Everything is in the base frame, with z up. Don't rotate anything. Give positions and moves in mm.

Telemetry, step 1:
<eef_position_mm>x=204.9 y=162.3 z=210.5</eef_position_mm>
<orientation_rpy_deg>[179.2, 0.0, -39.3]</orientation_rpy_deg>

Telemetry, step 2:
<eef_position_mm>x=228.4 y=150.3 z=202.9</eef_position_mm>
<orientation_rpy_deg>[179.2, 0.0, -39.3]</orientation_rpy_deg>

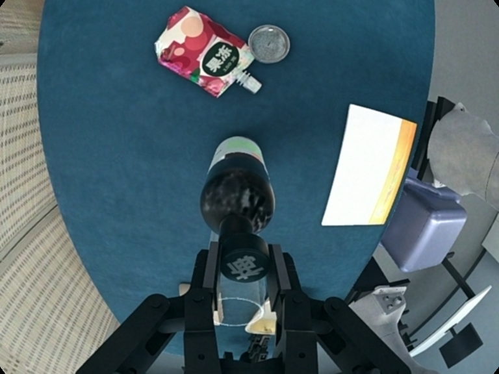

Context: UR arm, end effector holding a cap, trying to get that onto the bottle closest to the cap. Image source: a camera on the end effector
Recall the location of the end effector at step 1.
x=204.9 y=162.3 z=210.5
